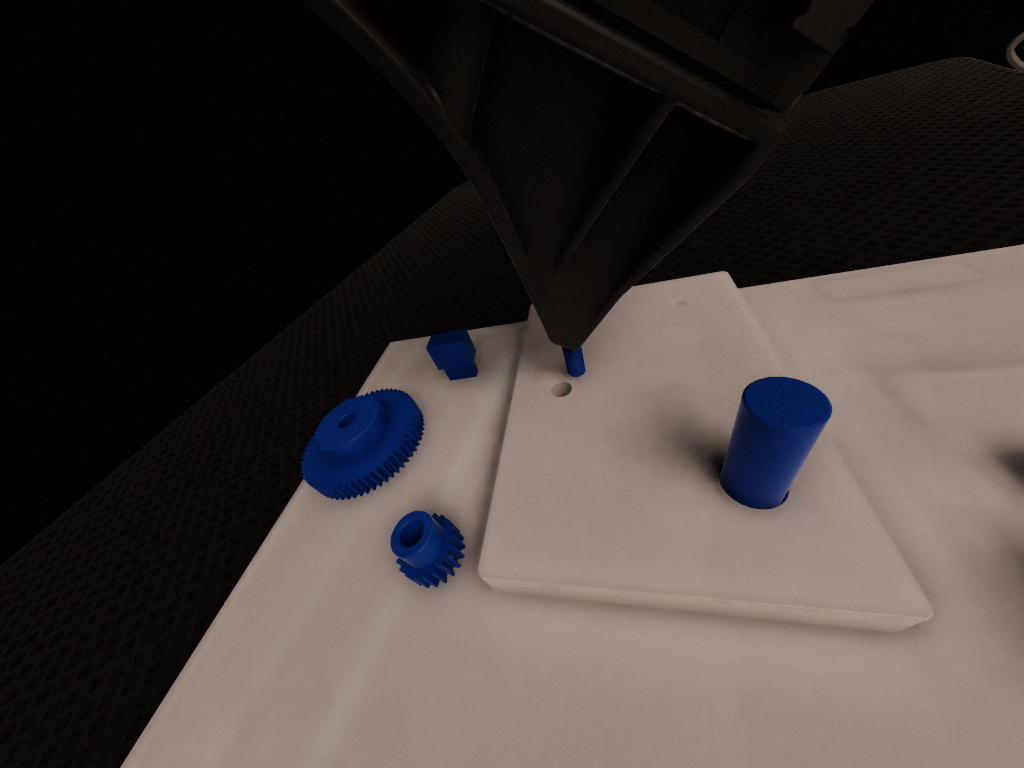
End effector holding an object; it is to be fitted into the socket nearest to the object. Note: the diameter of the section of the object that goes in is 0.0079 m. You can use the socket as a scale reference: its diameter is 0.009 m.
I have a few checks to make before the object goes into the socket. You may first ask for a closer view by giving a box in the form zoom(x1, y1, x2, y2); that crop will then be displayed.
zoom(520, 320, 620, 420)
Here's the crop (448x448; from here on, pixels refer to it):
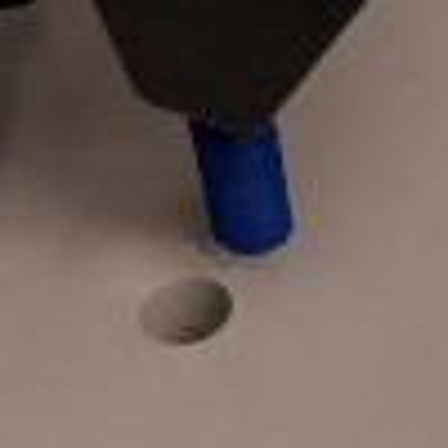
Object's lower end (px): (253, 230)
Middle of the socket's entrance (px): (184, 309)
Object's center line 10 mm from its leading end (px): (238, 154)
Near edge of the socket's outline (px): (191, 342)
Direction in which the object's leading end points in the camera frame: [0.27, 0.69, 0.67]
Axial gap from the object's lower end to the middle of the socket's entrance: 1.6 mm
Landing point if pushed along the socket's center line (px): (255, 241)
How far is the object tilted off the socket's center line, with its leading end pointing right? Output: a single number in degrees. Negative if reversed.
0
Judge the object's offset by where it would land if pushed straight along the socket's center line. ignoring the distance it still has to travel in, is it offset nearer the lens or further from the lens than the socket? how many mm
further from the lens, 7.1 mm
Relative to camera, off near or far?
Far
